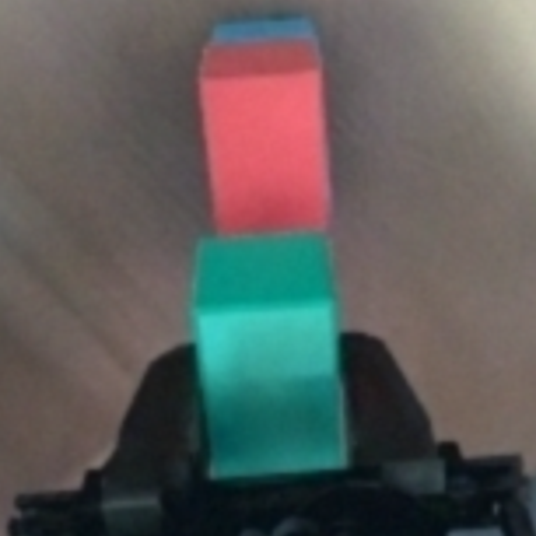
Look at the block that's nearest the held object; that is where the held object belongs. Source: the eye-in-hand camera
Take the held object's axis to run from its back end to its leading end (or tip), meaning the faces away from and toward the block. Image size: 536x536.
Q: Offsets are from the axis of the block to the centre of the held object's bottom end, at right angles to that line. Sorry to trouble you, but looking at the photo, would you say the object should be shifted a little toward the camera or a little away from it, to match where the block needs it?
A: toward
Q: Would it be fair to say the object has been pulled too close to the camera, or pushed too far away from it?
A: pushed
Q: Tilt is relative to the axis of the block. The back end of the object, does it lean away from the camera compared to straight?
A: Yes
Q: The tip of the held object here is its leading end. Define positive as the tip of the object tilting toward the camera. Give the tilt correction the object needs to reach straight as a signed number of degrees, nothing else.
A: -5
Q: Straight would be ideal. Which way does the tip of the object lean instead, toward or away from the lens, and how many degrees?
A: Toward the lens, 5°
